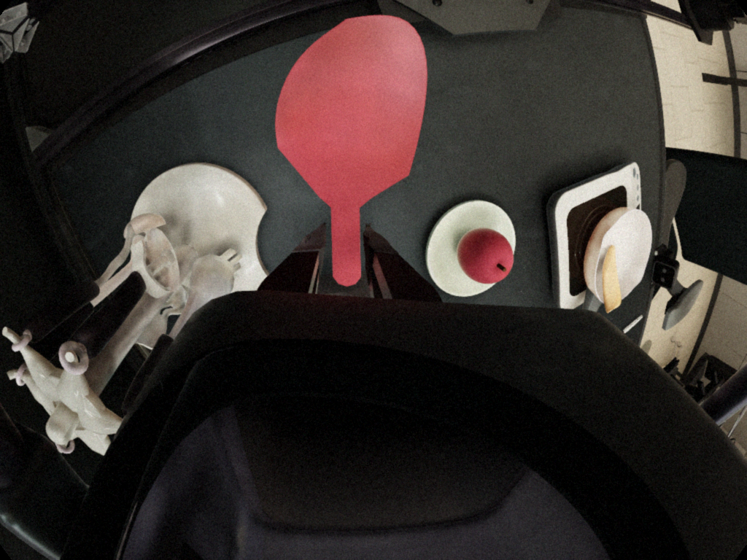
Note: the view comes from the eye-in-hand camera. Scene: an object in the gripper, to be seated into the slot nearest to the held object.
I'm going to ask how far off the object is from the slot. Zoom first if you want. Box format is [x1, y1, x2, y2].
[270, 190, 410, 330]
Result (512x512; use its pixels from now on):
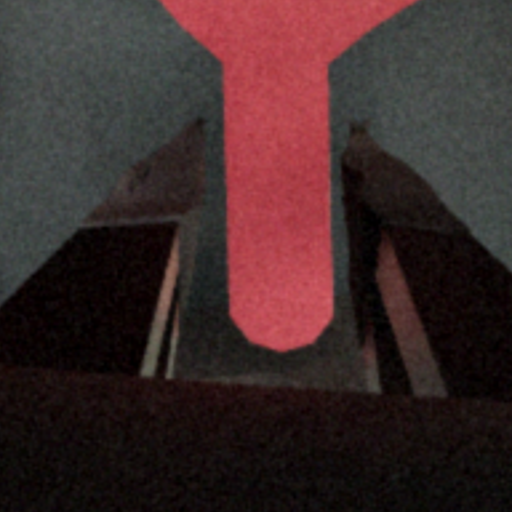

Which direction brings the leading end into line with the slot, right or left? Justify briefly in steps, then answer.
Leading end at (278, 337), slot at (237, 399)
Gap along the axis ≈ 11.1 mm
Pushed straight in, it lands at (277, 373)
Its miss has a component of 40.1 px right
Scale that way ≈ 5.37 px/mm
Offset = 40.1 / 5.37 = 7.5 mm
Final answer: Left

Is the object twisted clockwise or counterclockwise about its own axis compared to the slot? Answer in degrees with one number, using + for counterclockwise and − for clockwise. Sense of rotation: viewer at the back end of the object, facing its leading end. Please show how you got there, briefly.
Across its leading end, its midline runs from (252, 335) to (304, 338)
Matched to the slot, that would run from (252, 339) to (304, 334)
So it's rolled about 9° clockwise
Final answer: -9

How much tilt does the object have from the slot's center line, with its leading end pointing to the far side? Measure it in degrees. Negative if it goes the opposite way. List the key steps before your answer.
If it were straight, the object would be seen about 39° from end-on
It's seen about 34° from end-on
Its back end leans 39 - 34 = 5° to the near side, so its leading end points to the far side
Final answer: +5

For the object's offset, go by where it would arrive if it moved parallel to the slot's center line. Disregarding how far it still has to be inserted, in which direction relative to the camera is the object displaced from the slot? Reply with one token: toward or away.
away

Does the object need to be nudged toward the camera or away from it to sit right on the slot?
Toward it
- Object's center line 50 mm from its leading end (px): (290, 144)
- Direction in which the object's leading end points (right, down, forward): [-0.10, 0.57, 0.82]
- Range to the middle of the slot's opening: 21.3 cm
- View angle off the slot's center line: 35°
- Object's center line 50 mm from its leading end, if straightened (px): (285, 126)
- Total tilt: 4°
